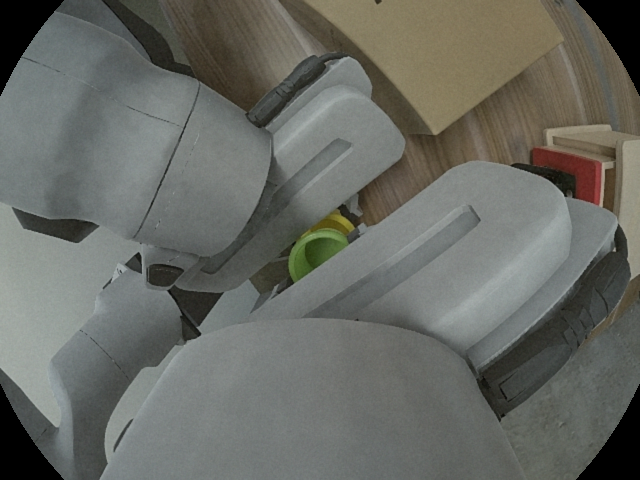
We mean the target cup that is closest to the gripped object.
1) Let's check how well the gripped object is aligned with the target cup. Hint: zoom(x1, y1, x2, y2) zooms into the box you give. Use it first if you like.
zoom(280, 190, 380, 290)
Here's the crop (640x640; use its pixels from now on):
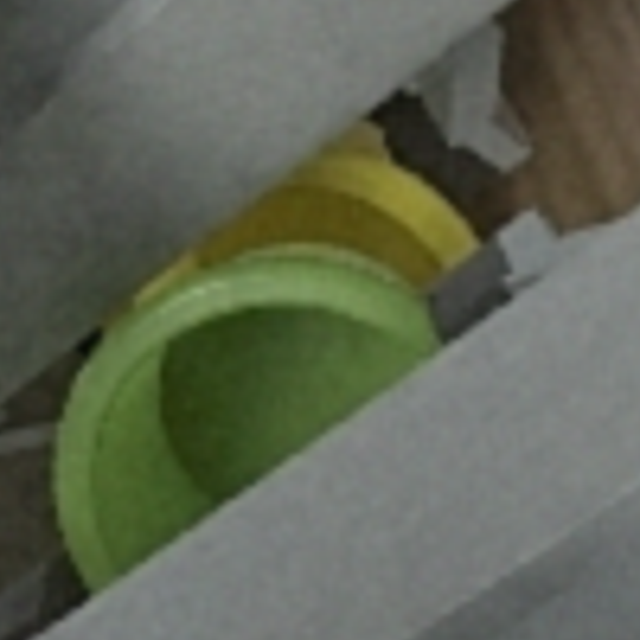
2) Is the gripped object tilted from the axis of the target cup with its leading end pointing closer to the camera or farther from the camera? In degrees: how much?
11 degrees farther
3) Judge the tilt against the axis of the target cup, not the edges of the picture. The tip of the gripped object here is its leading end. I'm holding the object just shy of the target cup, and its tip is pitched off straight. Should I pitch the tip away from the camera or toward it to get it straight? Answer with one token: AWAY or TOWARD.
TOWARD
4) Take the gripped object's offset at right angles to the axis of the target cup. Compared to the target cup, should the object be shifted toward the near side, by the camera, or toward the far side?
Toward the near side, 2 mm.
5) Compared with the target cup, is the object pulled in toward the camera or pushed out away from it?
Pushed out
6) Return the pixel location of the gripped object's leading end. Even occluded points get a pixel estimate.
(303, 392)
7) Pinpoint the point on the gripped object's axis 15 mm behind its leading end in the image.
(297, 429)
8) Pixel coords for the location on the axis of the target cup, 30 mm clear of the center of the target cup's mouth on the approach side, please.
(269, 453)
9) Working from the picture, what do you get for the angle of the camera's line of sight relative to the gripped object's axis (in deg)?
17
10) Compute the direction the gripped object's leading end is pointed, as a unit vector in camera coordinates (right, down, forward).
[0.08, -0.25, 0.97]
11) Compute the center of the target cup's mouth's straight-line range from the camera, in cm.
20.7 cm
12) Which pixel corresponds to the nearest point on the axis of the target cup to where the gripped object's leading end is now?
(290, 374)
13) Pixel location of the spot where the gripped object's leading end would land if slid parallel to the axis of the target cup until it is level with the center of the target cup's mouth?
(311, 360)
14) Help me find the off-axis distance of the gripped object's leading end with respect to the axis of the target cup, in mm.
3
